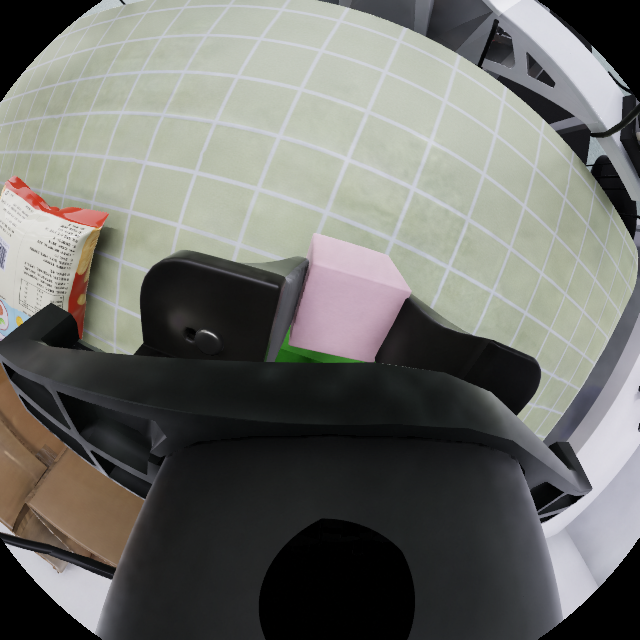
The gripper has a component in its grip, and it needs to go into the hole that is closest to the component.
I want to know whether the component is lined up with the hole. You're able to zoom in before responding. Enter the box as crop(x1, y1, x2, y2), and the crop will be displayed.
crop(170, 170, 450, 450)
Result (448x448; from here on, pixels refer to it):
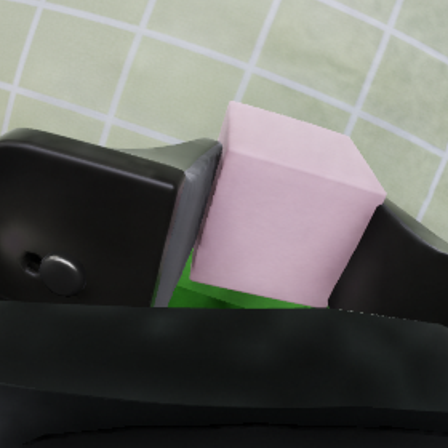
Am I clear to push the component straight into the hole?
Not yet. Swing the component's back end 15 degrees away from the viewer, pivoting on its leading end. Twist it 5 degrees clockwise, as seen from its back end. Shift the component 3.6 mm to the left and 2.8 mm away from the viewer. Then push it straight in.
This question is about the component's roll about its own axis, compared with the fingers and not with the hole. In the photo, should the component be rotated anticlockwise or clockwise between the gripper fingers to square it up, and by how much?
It should be rotated 6° clockwise between the fingers.
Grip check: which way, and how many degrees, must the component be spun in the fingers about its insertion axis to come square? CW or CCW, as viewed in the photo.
CW 6°
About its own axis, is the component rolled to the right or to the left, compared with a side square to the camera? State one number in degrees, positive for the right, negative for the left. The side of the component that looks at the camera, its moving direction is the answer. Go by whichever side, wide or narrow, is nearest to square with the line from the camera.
15
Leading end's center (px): x=256, y=254
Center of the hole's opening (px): x=213, y=325
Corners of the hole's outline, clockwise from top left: x=165, y=281, x=264, y=314, x=273, y=377, x=145, y=338
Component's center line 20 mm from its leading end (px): x=281, y=192
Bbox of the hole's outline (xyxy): [145, 281, 273, 377]
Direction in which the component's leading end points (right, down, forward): [-0.28, 0.79, 0.54]
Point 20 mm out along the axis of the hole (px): x=236, y=268
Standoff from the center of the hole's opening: 27.0 mm
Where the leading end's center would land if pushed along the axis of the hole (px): x=222, y=334
